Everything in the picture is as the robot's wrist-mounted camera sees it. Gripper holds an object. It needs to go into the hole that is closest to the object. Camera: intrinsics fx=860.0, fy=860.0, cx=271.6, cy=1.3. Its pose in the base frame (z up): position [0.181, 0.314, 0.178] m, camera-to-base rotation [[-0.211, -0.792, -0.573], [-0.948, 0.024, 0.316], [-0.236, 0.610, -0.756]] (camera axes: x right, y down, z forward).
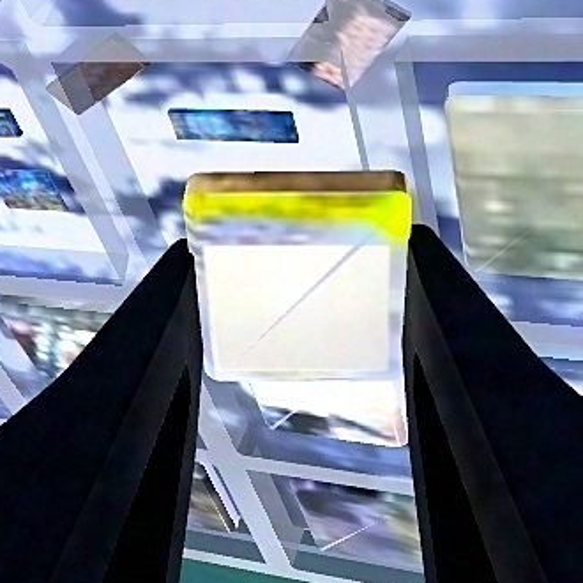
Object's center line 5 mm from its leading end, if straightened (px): [292, 299]
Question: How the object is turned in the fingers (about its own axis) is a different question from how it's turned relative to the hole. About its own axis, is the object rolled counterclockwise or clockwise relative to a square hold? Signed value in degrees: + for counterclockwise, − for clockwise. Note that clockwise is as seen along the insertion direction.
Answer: 1
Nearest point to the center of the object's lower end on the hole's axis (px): [221, 230]
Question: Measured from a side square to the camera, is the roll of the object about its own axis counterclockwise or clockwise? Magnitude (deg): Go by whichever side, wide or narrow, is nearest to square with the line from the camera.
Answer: Counterclockwise, 3°
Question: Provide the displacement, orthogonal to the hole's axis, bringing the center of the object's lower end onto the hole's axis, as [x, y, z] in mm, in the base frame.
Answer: [6.2, 9.3, 0.0]
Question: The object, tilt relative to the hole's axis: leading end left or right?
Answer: Left
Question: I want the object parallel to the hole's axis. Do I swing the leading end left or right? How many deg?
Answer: Right, 9°
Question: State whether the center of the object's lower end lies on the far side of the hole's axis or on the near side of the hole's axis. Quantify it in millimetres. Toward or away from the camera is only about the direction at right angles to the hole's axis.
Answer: Far side, 2.1 mm
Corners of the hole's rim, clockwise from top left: [49, 61], [339, 61], [394, 310], [158, 289]
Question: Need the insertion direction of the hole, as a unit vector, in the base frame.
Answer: [0.00, 0.00, -1.00]
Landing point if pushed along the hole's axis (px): [310, 228]
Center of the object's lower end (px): [301, 265]
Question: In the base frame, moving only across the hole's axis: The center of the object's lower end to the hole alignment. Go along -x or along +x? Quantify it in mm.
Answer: +x, 6.2 mm
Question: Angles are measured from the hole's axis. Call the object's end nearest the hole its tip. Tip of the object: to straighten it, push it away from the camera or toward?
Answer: Toward
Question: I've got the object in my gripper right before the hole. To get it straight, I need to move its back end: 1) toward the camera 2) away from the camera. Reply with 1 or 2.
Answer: 2
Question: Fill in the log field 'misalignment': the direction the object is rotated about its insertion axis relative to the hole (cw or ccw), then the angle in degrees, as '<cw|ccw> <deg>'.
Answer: cw 8
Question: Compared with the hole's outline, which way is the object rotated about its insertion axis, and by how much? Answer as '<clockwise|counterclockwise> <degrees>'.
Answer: clockwise 8
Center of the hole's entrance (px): [233, 194]
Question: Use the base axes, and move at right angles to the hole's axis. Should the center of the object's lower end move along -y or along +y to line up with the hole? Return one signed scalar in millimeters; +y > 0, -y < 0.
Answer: 9.3
